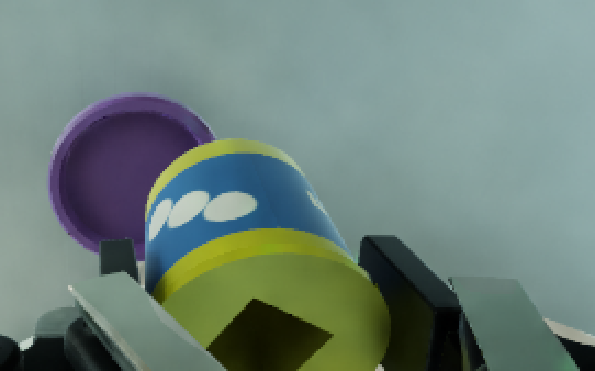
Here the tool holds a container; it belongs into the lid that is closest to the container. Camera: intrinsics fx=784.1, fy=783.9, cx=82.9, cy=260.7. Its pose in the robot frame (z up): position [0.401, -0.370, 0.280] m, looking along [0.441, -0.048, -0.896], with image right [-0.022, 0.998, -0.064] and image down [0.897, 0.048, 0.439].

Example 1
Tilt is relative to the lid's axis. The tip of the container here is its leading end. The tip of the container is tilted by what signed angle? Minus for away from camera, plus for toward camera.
+13°
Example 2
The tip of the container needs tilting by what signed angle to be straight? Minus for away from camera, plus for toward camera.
-13°
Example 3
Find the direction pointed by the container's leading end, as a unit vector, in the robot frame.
[-0.21, -0.08, -0.97]
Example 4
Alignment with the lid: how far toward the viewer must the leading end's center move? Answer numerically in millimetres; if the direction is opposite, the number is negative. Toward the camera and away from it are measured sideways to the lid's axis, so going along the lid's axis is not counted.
-5.7
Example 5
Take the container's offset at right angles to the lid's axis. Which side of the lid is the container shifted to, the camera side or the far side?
The camera side, 5.7 mm.
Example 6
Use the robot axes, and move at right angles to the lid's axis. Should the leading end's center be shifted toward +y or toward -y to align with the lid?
-y
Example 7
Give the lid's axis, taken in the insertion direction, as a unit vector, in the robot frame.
[0.00, 0.00, -1.00]
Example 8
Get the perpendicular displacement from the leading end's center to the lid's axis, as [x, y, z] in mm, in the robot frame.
[9.7, -21.0, 0.0]
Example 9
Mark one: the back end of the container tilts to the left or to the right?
right
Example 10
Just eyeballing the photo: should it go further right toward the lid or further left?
It should go further left.
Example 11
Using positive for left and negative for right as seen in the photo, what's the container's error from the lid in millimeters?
-22.4 mm
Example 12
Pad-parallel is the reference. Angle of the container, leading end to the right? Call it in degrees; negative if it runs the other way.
0
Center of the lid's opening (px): (135,184)
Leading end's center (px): (225,205)
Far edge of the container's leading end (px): (229,267)
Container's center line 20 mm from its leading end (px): (239,257)
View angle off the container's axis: 36°
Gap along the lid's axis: 37.6 mm
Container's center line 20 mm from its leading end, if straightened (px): (234,240)
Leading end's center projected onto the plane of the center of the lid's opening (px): (212,155)
